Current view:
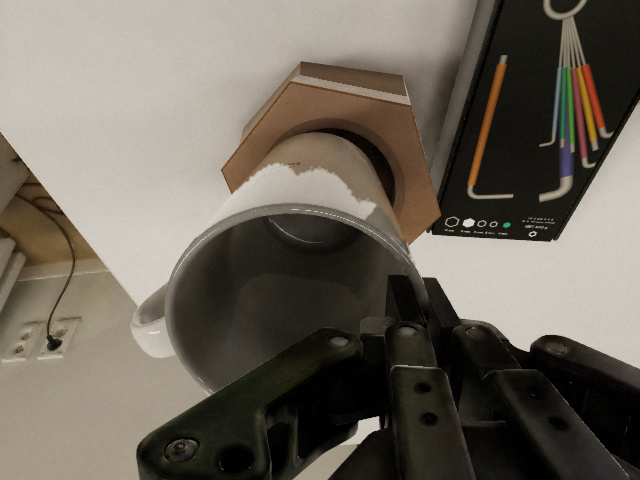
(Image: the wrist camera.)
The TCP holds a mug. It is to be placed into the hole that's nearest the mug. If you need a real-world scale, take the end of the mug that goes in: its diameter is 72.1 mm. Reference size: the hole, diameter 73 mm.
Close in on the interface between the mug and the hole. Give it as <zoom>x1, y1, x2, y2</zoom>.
<zoom>130, 80, 450, 400</zoom>
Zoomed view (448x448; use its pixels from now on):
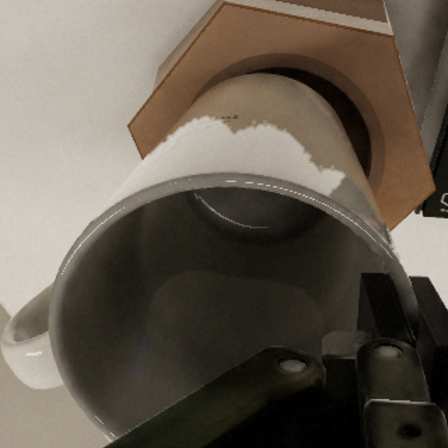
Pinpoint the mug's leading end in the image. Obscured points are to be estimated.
(261, 160)
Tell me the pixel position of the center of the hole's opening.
(280, 158)
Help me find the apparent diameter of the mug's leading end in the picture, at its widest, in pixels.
175 px
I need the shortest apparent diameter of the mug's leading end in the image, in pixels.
165 px
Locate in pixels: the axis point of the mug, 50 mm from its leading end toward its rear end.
(254, 211)
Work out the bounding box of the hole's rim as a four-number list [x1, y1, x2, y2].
[192, 67, 371, 239]
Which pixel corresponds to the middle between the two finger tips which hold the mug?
(391, 310)
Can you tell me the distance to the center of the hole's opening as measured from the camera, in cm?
27.0 cm
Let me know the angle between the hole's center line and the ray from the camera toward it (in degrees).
19.2°
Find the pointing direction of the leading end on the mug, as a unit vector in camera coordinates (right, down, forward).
[0.05, -0.42, 0.91]
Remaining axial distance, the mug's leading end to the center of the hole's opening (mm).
4.9 mm
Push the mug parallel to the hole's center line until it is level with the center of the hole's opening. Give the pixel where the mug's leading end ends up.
(263, 156)
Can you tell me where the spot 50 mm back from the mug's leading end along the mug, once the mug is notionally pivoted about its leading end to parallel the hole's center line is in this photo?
(244, 209)
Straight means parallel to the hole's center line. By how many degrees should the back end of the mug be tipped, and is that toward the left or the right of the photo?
3.5°, toward the left.
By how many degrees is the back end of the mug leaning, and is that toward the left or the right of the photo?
3.5°, toward the right.
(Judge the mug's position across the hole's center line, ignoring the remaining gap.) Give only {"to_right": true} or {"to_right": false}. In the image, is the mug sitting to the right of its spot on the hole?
{"to_right": false}
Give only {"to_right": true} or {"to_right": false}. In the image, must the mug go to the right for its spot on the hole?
{"to_right": true}
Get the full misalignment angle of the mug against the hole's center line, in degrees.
3.6°
